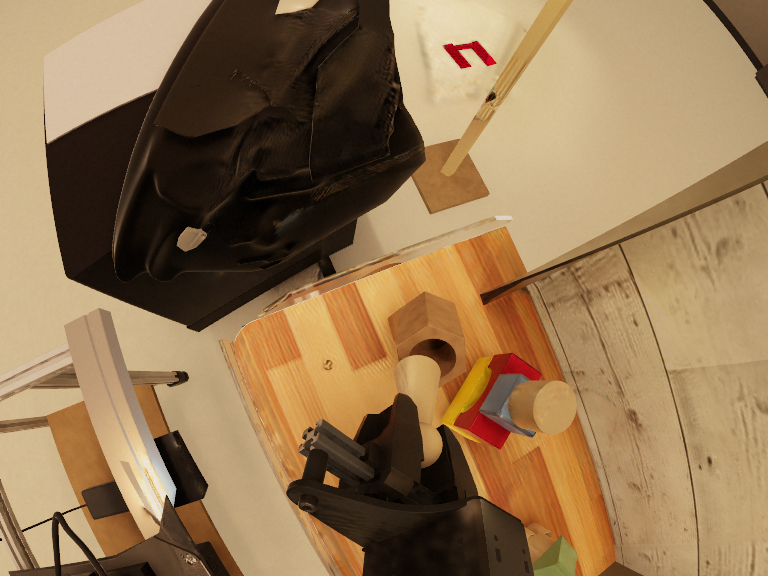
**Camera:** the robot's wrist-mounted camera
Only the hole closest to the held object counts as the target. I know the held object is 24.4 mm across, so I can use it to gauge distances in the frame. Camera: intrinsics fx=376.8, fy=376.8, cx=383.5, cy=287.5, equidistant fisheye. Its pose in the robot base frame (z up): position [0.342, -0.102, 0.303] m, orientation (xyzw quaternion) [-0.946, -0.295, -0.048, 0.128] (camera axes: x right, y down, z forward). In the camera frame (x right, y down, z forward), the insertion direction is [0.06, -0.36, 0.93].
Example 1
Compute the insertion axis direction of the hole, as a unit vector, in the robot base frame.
[-0.14, 0.57, -0.81]

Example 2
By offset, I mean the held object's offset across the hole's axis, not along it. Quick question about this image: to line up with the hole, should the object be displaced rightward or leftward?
It should be displaced rightward.
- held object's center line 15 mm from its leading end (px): (417, 392)
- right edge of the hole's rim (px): (456, 357)
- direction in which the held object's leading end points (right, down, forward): [0.06, -0.43, 0.90]
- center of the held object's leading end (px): (417, 373)
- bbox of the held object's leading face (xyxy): [393, 354, 440, 390]

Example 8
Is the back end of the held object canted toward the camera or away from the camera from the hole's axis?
away

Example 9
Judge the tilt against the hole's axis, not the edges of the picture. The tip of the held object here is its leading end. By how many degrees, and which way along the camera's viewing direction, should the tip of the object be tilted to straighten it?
5° away from the camera
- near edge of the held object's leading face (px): (415, 354)
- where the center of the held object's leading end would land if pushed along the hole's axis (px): (416, 357)

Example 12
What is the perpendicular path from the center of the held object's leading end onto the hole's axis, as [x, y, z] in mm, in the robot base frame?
[7.9, 3.9, 1.3]
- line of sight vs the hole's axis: 32 degrees
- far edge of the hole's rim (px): (433, 379)

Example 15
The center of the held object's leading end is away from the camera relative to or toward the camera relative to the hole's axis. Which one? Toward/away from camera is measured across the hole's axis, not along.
toward

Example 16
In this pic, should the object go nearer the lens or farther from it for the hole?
Farther
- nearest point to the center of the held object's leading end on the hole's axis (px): (434, 375)
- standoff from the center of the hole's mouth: 15.6 mm

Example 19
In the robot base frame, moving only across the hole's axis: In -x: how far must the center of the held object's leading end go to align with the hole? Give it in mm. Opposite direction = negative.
-7.9
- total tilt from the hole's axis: 5 degrees
